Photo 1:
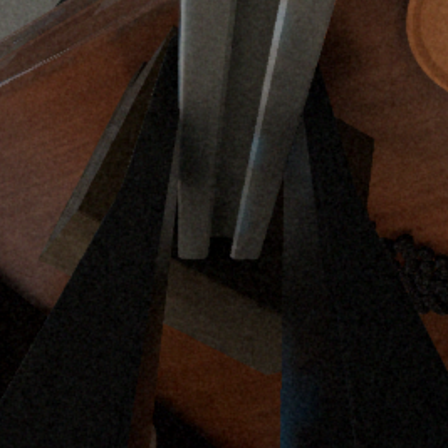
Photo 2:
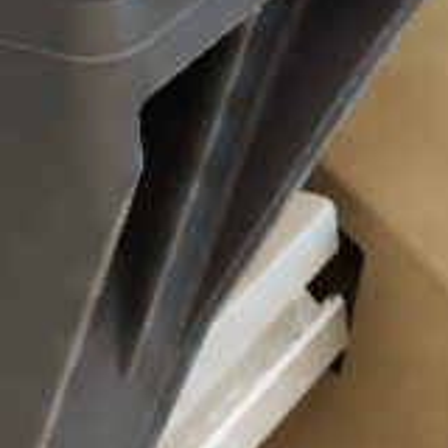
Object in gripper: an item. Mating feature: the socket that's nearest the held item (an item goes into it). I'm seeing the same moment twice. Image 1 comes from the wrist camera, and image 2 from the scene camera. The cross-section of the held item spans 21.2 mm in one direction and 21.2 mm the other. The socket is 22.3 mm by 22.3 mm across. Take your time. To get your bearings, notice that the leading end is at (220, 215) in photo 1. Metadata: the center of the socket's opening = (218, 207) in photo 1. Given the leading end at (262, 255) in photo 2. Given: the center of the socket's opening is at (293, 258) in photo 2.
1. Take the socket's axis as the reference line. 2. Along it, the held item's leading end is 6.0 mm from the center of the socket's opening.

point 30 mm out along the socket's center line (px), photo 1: (267, 170)
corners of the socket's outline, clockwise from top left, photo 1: (198, 153), (262, 188), (241, 266), (169, 228)
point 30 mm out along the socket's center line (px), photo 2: (88, 359)
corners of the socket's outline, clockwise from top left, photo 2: (247, 134), (366, 252), (339, 379), (226, 263)
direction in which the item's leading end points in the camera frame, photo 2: [0.52, -0.54, 0.67]
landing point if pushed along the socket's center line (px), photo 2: (302, 235)
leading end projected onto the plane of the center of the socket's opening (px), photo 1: (211, 222)
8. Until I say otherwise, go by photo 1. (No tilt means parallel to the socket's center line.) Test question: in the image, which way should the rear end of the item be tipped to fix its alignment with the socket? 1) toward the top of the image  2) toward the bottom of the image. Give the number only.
2
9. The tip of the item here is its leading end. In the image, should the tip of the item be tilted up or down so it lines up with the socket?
up
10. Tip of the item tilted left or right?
Right
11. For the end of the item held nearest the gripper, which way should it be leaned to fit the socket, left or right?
right
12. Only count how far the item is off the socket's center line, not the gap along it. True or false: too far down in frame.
True
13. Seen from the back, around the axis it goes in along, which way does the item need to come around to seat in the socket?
Clockwise
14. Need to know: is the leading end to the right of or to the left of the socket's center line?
left
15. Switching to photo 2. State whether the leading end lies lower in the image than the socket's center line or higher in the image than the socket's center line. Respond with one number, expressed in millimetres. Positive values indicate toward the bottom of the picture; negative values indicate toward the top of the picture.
-2
